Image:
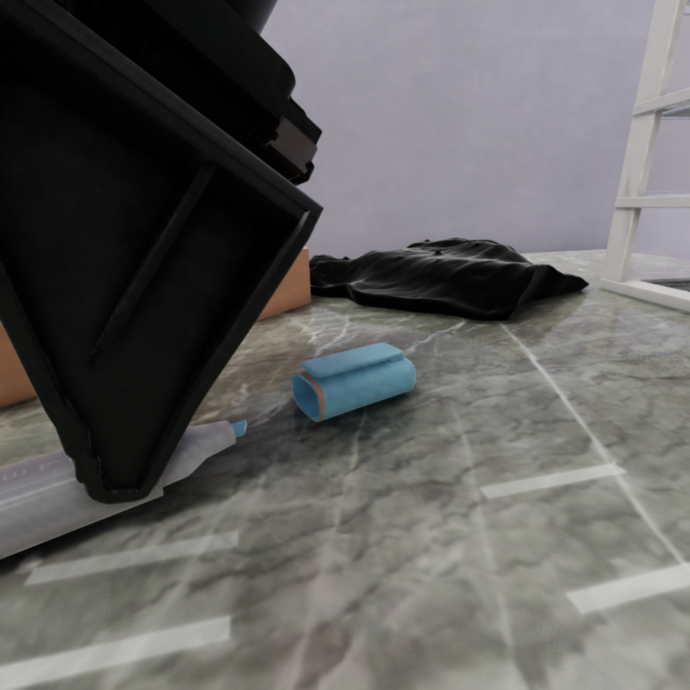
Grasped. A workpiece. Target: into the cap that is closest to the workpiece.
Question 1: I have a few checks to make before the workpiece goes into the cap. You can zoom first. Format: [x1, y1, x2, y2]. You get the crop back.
[140, 310, 410, 580]
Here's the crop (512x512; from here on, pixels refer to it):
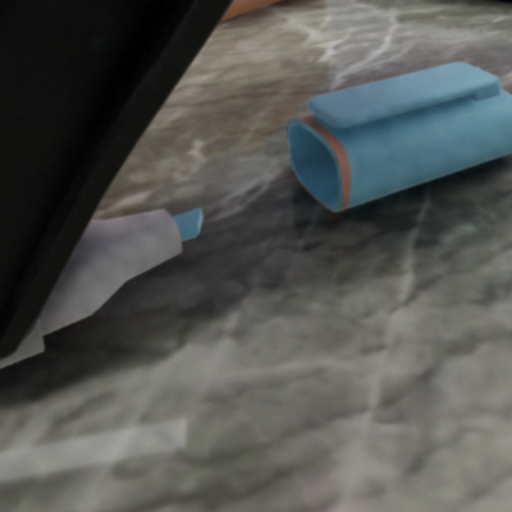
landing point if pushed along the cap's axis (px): (335, 176)
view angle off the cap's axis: 68°
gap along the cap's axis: 24.1 mm

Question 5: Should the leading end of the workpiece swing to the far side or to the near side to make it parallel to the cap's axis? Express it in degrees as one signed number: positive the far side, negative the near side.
-3
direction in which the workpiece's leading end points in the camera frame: [0.81, -0.21, 0.54]
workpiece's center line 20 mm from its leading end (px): (78, 259)

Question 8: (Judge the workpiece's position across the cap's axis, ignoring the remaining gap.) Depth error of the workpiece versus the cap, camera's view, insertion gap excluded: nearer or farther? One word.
nearer

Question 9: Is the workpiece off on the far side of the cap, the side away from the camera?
No
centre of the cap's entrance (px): (313, 163)
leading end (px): (205, 216)
